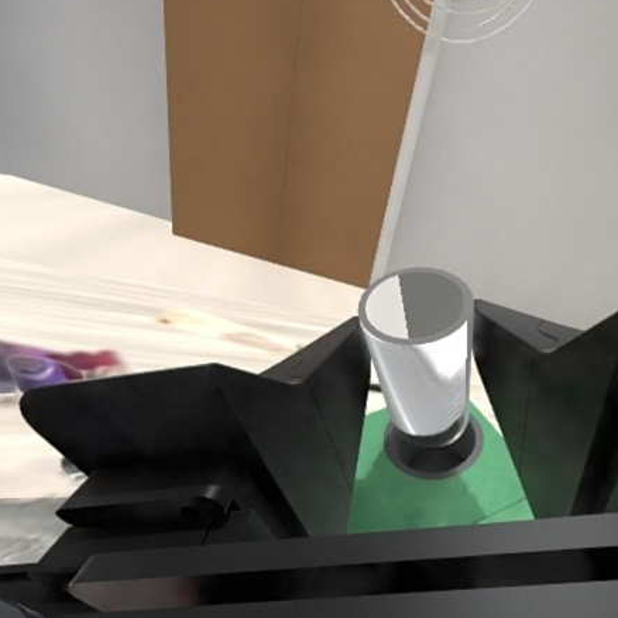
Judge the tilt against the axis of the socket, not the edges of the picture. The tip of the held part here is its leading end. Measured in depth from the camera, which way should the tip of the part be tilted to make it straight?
Toward the camera
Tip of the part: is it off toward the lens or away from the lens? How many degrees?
Away from the lens, 11°
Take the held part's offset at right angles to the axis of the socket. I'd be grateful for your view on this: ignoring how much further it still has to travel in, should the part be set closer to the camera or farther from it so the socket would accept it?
closer
